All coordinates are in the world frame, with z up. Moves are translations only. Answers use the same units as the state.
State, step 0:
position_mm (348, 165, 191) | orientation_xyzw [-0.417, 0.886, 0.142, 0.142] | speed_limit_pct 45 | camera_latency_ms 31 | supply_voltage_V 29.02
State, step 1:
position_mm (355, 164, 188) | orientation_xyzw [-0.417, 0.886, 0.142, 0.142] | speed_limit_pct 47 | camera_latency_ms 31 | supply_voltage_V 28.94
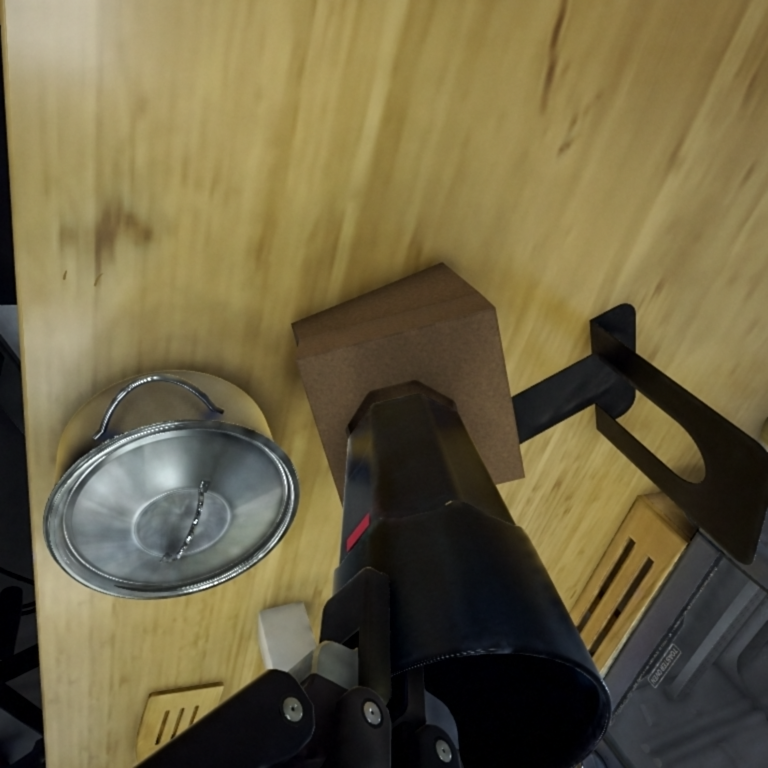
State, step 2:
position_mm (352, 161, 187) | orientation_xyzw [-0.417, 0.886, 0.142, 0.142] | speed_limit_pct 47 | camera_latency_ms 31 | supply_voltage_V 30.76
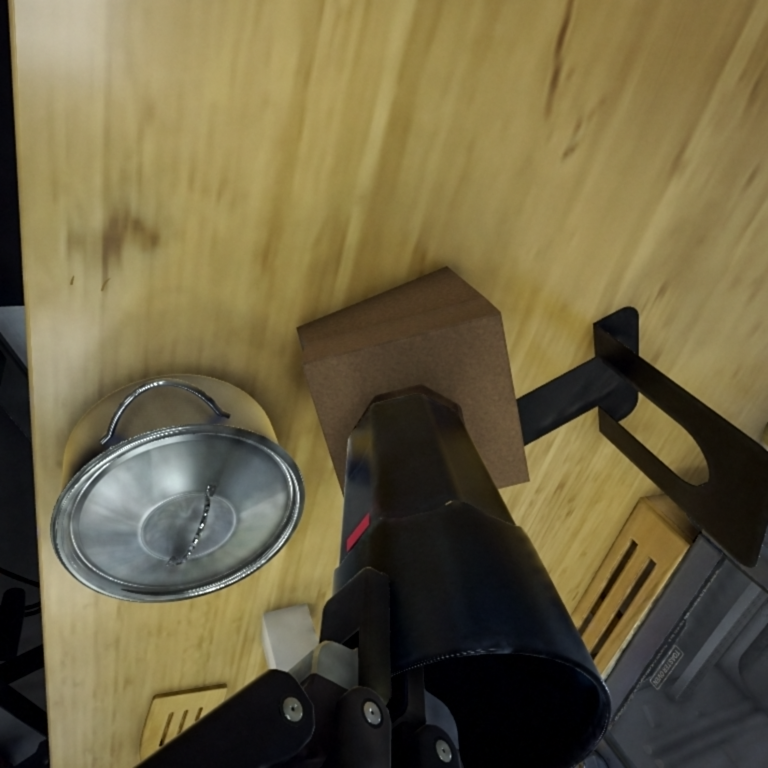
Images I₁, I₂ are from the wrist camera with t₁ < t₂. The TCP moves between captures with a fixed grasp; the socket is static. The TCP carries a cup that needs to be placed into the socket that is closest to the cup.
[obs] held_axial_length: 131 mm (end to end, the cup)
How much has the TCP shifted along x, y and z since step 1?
(-3, -3, -1)
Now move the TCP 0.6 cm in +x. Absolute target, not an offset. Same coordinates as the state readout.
(358, 161, 187)
